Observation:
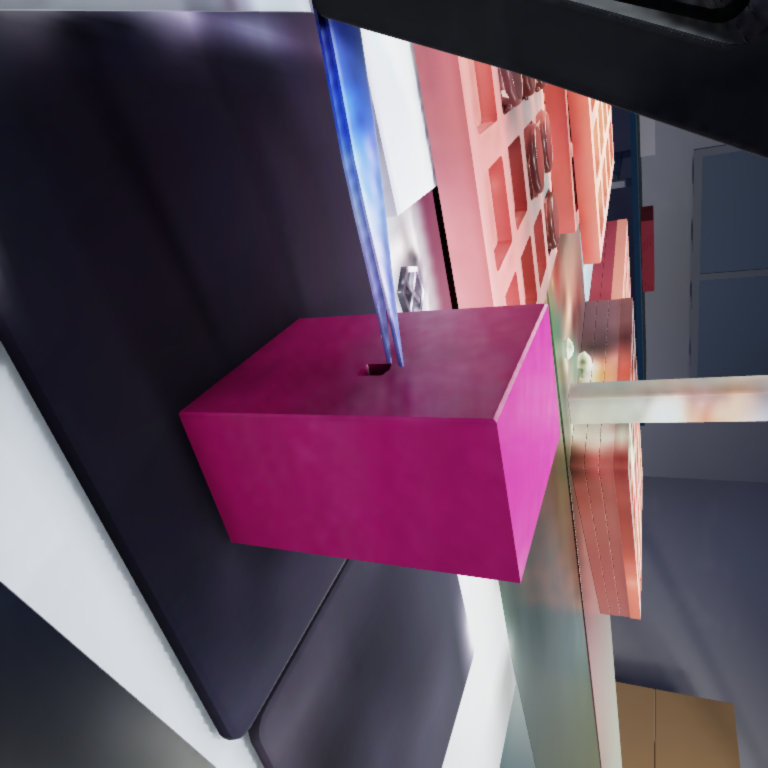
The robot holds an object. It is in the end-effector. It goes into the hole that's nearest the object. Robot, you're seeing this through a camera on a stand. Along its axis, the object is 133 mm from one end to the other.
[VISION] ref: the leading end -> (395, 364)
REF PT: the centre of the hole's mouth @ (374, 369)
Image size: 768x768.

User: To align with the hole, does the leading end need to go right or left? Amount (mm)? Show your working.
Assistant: Leading end at (395, 364), hole at (374, 369)
Gap along the axis ≈ 1.2 mm
Pushed straight in, it lands at (396, 368)
Its miss has a component of 21.3 px right
Scale that way ≈ 4.26 px/mm
Offset = 21.3 / 4.26 = 5.0 mm
Answer: 5.0 mm left

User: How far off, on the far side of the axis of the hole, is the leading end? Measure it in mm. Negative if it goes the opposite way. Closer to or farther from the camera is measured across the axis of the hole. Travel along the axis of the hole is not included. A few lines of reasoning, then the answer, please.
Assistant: Leading end at (395, 364), hole at (374, 369)
Gap along the axis ≈ 1.2 mm
Pushed straight in, it lands at (396, 368)
Its miss has a component of 4.2 px towards the camera
Scale that way ≈ 1.72 px/mm
Offset = 4.2 / 1.72 = 2.4 mm
Answer: -2.4

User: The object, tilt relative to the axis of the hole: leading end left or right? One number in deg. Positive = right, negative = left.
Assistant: -3

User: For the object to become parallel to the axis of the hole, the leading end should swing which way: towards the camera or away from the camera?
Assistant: Towards
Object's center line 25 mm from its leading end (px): (379, 265)
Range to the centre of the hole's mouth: 14.0 cm
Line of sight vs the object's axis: 56°
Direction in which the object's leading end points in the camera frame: [0.14, 0.80, 0.59]
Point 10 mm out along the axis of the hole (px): (365, 330)
